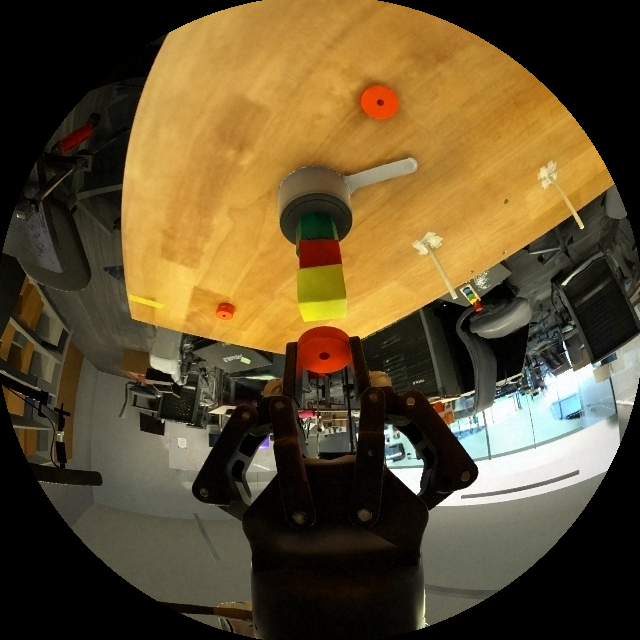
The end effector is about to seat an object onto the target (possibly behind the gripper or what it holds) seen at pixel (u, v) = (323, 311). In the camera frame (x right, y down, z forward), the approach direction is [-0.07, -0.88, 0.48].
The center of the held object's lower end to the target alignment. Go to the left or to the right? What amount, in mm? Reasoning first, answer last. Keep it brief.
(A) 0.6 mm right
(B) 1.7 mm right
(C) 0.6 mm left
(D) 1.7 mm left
Leading end at (324, 345), target at (323, 311)
Gap along the axis ≈ 27.3 mm
Pushed straight on, it lands at (321, 310)
Its miss has a component of 2.3 px to the left
Scale that way ≈ 1.37 px/mm
Offset = 2.3 / 1.37 = 1.7 mm
=> B

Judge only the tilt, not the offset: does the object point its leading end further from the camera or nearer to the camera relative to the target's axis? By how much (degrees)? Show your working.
If it were straight, the object would be seen about 68° from end-on
It's seen about 47° from end-on
Its back end leans 68 - 47 = 21° nearer to the camera, so its leading end points further from the camera
=> Further, 21 degrees

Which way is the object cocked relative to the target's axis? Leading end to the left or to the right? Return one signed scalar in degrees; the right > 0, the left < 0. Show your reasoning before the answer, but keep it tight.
Leading end at (324, 345)
10 mm back along its center line: (324, 356)
If it were straight, that would be at (325, 359)
The difference has a component of 0.3 px to the left
At about 1.55 px/mm, that's 0.3 / 1.55 = 0.2 mm
Its back end leans asin(0.2 / 10) = 1° that way, so its leading end points to the right
=> 1
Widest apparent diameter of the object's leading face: 54 px
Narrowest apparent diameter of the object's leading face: 37 px
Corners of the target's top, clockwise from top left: (297, 304), (347, 298), (346, 318), (303, 322)
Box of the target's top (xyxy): [297, 298, 347, 322]
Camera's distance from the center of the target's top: 16.4 cm
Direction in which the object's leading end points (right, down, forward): [-0.03, -0.65, 0.76]
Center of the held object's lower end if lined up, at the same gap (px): (326, 346)
